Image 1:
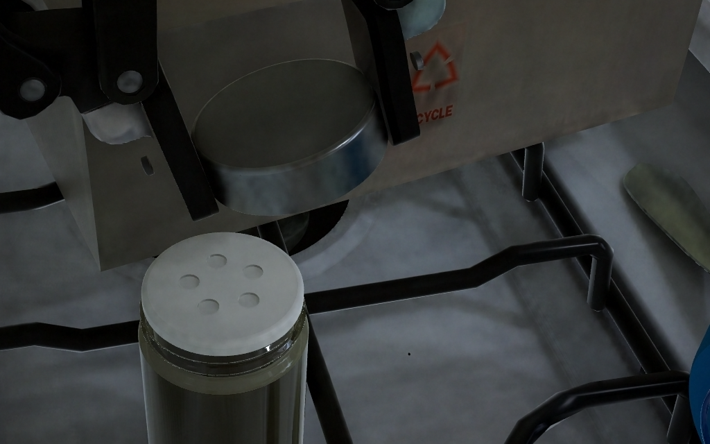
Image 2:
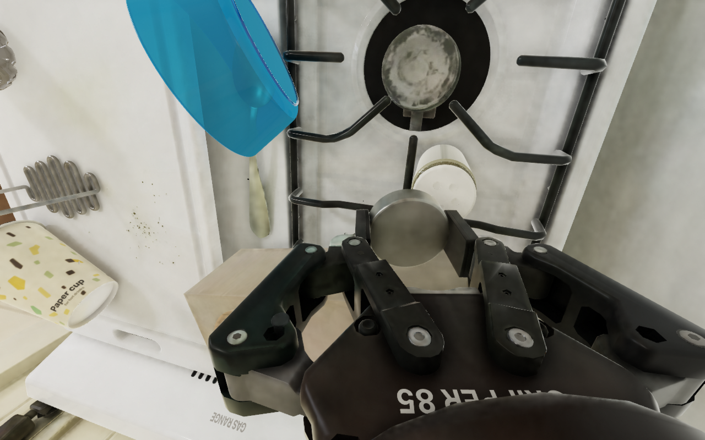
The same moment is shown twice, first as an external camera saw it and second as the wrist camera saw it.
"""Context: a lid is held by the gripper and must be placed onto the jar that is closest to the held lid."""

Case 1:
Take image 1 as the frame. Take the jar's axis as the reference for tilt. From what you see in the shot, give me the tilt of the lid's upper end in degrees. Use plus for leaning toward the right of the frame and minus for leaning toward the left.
-16.1°
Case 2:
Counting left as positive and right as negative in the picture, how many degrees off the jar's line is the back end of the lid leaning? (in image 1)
16.1°
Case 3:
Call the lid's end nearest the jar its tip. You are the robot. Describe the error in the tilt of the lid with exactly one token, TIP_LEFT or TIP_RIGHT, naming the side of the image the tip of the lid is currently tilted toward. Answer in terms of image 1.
TIP_RIGHT
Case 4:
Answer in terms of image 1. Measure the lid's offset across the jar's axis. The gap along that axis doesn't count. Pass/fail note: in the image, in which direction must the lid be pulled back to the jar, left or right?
Left
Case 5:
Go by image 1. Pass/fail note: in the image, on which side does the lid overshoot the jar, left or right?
Right
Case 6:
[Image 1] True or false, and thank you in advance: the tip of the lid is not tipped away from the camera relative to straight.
True
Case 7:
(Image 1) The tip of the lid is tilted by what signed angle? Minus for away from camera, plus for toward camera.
+2.9°
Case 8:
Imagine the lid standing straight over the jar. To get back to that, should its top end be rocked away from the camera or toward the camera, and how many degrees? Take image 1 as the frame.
Toward the camera, 2.9 degrees.
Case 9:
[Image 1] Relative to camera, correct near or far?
Near
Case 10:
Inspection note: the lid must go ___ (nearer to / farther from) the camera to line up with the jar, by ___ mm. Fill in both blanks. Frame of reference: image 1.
Nearer to, 15.1 mm
